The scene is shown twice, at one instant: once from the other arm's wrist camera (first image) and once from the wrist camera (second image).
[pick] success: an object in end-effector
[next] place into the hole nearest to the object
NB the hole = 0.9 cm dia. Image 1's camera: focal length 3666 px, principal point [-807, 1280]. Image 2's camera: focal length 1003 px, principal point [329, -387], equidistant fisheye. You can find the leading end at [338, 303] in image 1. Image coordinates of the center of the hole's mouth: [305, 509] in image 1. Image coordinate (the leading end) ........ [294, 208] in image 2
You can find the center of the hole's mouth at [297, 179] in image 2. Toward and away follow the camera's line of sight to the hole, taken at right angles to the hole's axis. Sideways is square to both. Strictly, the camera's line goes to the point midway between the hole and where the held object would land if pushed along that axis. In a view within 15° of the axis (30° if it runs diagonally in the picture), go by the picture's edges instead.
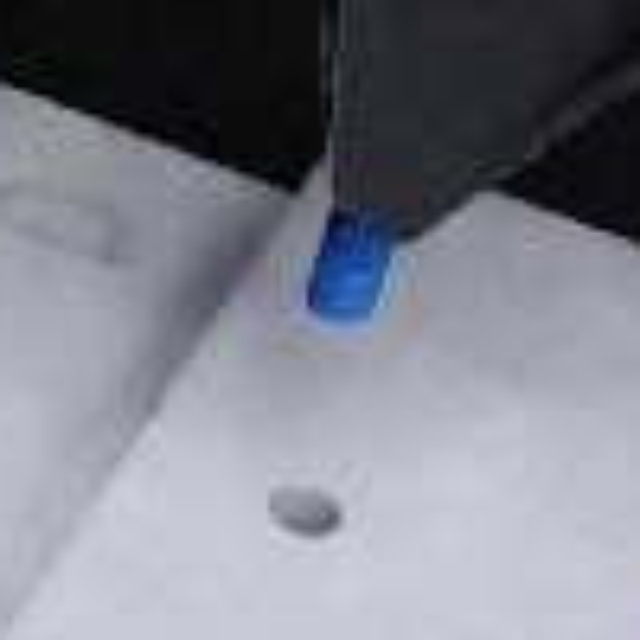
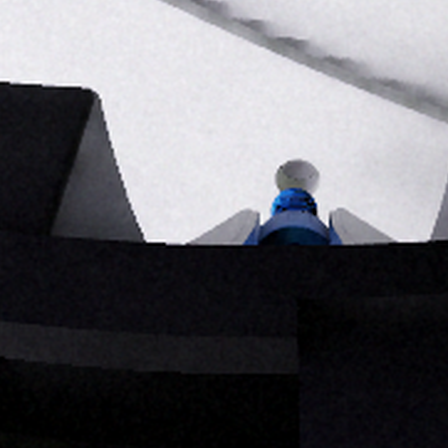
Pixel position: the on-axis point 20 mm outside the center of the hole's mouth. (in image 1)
[352, 384]
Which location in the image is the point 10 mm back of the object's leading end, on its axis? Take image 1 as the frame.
[360, 234]
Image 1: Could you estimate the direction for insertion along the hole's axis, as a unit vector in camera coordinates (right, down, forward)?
[-0.04, 0.59, 0.81]
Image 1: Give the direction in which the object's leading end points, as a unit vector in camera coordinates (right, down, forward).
[0.00, 0.60, 0.80]
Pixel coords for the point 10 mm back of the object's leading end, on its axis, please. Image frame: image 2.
[294, 225]
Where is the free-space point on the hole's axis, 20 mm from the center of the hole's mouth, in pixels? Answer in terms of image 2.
[296, 212]
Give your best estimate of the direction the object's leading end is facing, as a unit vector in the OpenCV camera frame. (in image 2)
[-0.03, 0.27, 0.96]
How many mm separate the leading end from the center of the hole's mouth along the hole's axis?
32 mm
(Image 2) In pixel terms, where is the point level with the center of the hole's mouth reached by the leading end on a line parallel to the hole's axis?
[297, 157]
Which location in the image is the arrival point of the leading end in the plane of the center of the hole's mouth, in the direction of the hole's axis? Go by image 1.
[264, 506]
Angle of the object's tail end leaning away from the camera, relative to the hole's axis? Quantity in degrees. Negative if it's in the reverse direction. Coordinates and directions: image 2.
-2
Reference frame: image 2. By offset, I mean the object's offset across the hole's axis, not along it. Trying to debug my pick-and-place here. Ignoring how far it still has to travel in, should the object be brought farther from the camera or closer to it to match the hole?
Farther
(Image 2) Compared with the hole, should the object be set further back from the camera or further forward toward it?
Further back
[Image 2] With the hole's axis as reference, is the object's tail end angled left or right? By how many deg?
0°
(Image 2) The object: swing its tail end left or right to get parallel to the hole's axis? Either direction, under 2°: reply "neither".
neither
